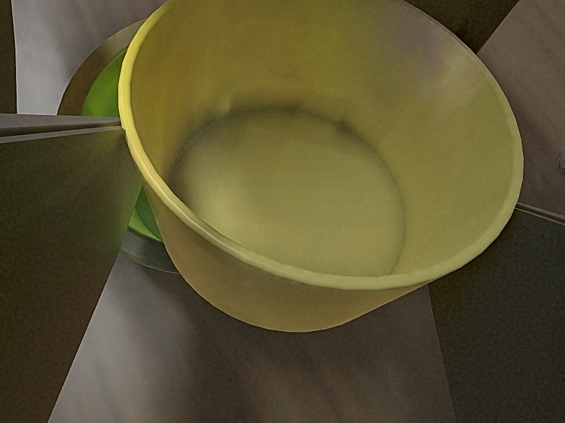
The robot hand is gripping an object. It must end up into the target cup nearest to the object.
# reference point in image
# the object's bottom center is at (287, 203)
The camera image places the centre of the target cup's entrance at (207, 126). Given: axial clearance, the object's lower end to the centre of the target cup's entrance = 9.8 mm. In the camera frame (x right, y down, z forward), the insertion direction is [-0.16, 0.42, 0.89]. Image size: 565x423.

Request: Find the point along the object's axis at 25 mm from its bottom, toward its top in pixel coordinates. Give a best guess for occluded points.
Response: (325, 106)
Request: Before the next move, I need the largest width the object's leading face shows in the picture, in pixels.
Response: 259 px
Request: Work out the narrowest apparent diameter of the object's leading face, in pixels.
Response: 221 px
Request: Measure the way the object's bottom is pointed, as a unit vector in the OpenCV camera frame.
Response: [-0.20, 0.62, 0.76]
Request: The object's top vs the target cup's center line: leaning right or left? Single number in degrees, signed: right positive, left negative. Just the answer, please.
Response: 1
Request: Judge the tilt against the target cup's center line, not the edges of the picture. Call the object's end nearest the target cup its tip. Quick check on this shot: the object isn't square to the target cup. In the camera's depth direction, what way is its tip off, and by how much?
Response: Toward the camera, 14°
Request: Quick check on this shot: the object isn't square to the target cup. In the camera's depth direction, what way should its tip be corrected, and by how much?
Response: Away from the camera, 14°
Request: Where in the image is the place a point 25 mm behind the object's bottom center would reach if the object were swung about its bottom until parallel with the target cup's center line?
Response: (318, 146)
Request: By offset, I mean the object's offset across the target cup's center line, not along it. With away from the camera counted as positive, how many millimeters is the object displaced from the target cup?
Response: -15.2 mm
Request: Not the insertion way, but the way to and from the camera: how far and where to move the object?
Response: 15.2 mm farther from the camera
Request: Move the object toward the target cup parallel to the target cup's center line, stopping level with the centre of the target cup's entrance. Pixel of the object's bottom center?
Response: (279, 218)
